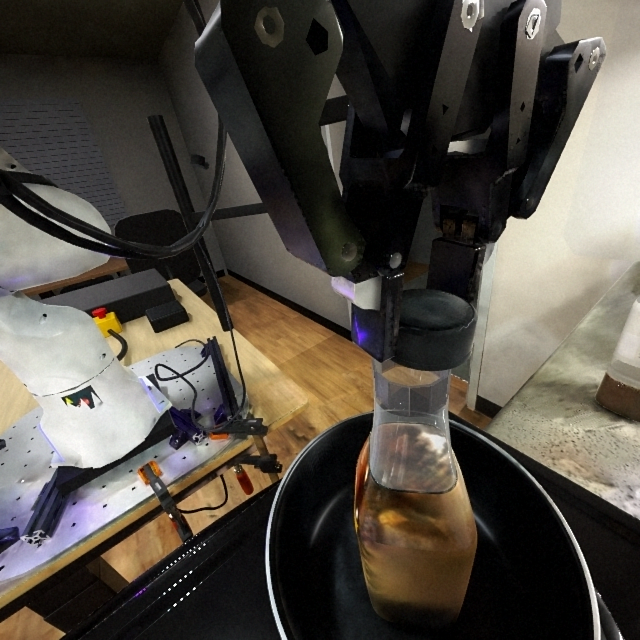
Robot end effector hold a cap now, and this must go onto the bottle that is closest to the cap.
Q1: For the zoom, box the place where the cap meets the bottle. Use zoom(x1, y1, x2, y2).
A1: zoom(350, 290, 510, 450)
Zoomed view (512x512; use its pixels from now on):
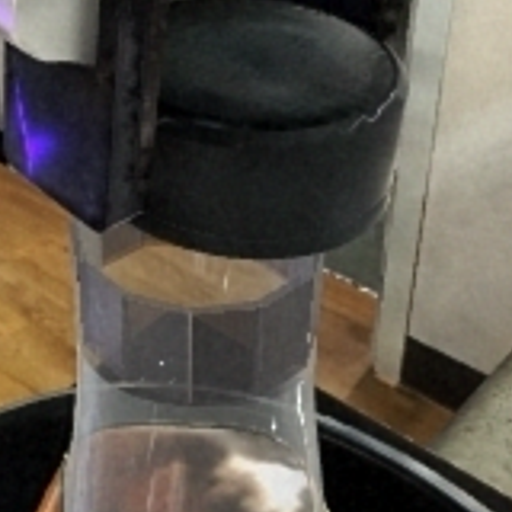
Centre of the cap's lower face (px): (232, 172)
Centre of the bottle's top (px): (191, 230)
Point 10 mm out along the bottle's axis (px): (191, 171)
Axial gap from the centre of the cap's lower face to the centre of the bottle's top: 6 mm
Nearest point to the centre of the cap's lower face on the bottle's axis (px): (191, 195)
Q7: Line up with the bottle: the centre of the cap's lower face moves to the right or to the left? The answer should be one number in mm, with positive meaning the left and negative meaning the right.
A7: 5
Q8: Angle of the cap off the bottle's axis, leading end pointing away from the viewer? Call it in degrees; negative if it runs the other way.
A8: 2
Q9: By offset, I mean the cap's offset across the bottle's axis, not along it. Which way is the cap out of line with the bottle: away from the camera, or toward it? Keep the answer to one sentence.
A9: It is out of line away from the camera.
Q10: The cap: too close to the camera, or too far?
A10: Too far
